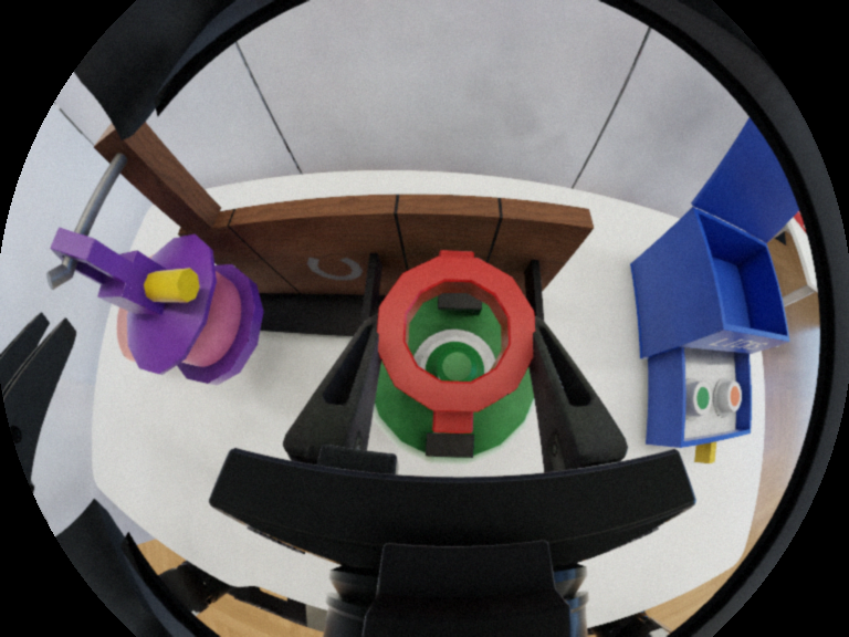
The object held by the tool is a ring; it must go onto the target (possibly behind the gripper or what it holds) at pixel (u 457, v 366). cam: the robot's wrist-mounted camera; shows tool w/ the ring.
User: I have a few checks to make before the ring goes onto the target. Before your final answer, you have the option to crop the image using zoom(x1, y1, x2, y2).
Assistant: zoom(290, 200, 560, 470)
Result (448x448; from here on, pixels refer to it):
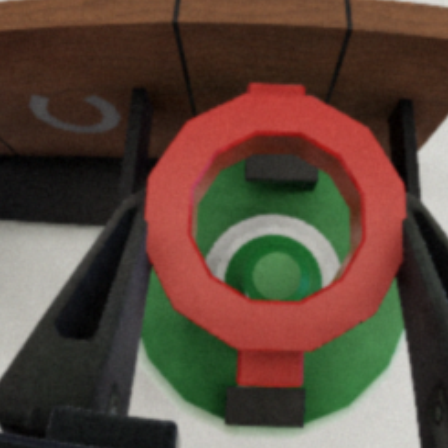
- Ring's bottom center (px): (274, 227)
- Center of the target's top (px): (277, 275)
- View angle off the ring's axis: 13°
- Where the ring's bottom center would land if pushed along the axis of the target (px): (270, 241)
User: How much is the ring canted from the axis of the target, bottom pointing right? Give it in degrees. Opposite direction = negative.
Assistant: 0
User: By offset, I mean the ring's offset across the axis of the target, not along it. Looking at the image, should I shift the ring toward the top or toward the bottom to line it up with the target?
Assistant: Shift it toward the bottom of the image.
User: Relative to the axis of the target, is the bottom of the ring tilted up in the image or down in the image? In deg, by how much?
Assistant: 0°
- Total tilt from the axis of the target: 1°
